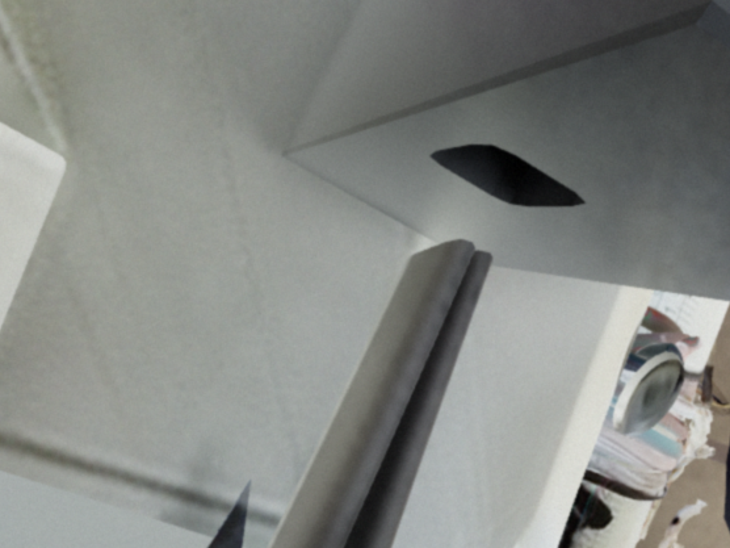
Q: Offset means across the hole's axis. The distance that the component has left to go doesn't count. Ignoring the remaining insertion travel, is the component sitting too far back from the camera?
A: No.

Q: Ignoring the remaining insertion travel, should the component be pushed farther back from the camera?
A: Yes.

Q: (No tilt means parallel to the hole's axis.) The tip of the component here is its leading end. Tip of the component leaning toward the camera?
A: No

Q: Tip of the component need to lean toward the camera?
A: Yes

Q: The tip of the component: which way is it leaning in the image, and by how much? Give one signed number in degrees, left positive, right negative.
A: 4°

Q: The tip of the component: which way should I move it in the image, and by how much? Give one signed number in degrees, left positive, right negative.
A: -4°

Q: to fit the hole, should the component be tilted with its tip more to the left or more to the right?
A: right
